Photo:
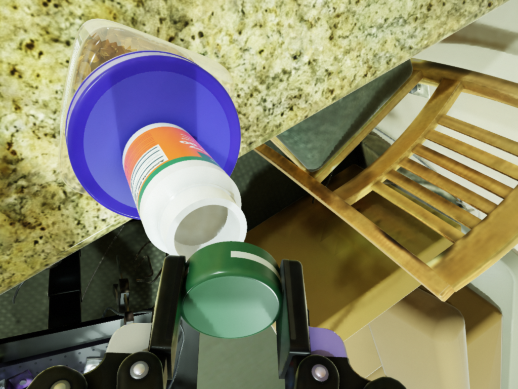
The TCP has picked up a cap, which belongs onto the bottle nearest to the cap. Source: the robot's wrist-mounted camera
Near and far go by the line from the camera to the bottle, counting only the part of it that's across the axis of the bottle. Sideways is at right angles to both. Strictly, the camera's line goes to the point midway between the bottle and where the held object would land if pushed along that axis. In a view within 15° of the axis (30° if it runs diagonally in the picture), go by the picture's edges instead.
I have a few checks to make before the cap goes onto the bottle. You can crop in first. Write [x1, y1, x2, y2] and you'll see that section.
[140, 140, 350, 350]
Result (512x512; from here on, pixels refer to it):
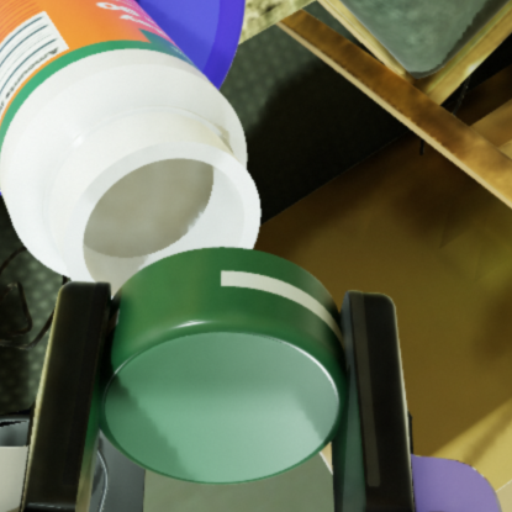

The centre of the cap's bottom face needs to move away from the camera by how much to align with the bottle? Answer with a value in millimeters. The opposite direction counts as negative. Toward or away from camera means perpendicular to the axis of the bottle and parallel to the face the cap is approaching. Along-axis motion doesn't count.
-2.8

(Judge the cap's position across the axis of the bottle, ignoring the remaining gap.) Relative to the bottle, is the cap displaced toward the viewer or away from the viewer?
Away from the viewer
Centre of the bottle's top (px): [166, 233]
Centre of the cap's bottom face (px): [223, 335]
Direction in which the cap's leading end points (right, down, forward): [-0.05, -0.57, 0.82]
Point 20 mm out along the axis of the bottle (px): [203, 293]
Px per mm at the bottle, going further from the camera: 4.4
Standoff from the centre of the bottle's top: 28.2 mm
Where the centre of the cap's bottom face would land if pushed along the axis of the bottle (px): [169, 246]
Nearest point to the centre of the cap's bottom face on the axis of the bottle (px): [220, 322]
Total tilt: 23 degrees
